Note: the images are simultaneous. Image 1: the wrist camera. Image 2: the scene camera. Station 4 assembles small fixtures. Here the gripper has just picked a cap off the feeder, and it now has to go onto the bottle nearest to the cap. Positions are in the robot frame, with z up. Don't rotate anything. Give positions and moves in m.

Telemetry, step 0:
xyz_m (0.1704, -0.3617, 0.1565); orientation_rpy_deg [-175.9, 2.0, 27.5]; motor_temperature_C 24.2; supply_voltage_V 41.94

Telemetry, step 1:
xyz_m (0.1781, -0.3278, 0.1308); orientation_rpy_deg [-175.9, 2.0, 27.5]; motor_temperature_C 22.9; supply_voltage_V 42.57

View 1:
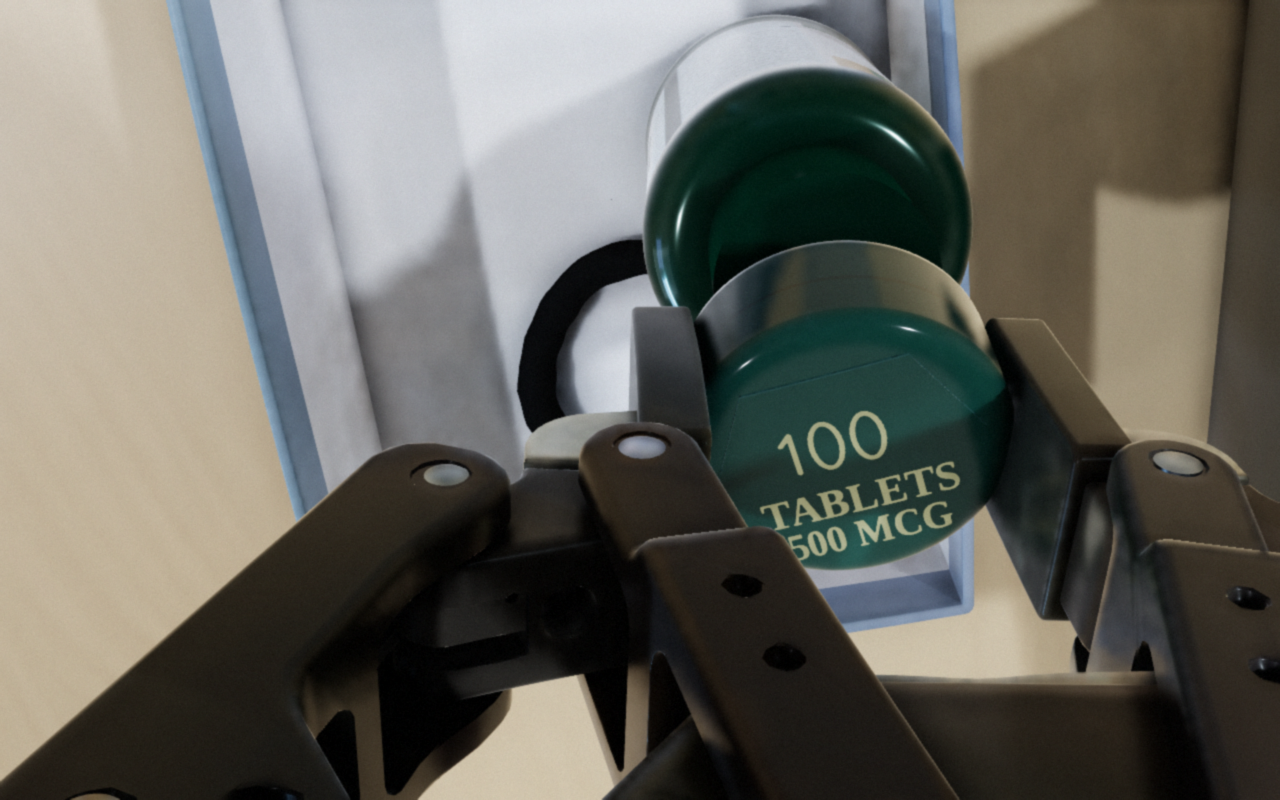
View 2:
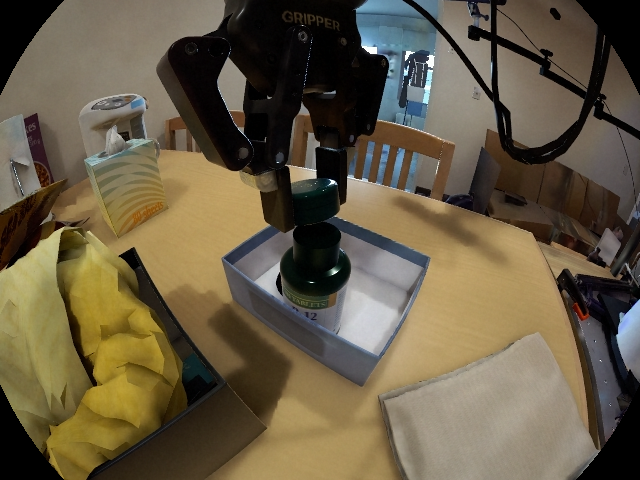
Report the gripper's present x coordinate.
0.1781 m

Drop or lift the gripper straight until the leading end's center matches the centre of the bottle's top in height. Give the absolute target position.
(0.1781, -0.3278, 0.1189)
